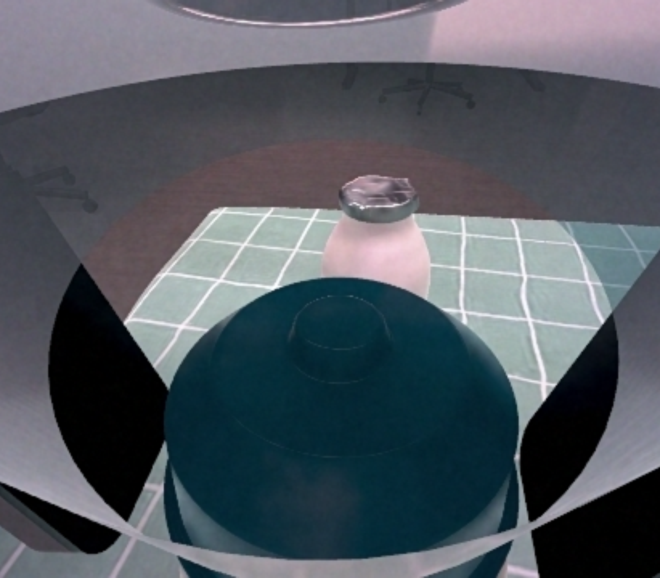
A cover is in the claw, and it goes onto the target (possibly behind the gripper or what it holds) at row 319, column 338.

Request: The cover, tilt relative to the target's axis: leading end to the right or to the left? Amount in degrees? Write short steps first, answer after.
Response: Leading end at (329, 281)
20 mm back along its center line: (319, 50)
If it were straight, that would be at (322, 30)
The difference has a component of 2.4 px to the left
At about 16.1 px/mm, that's 2.4 / 16.1 = 0.1 mm
Its rear end leans asin(0.1 / 20) = 0° that way
Answer: 0°
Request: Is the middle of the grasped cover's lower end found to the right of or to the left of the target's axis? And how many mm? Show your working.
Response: Leading end at (329, 281), target at (338, 319)
Gap along the axis ≈ 9.7 mm
Pushed straight on, it lands at (331, 359)
Its miss has a component of 7.8 px to the left
Scale that way ≈ 9.34 px/mm
Offset = 7.8 / 9.34 = 0.8 mm
Answer: 0.8 mm left
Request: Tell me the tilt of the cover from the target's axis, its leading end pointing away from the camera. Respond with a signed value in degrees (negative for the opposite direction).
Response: 12
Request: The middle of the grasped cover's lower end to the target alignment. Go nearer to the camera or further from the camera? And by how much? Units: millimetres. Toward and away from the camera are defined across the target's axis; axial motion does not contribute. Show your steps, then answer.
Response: Leading end at (329, 281), target at (338, 319)
Gap along the axis ≈ 9.7 mm
Pushed straight on, it lands at (331, 359)
Its miss has a component of 39.8 px nearer to the camera
Scale that way ≈ 6.26 px/mm
Offset = 39.8 / 6.26 = 6.4 mm
Answer: 6.4 mm further
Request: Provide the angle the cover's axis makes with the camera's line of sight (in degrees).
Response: 43
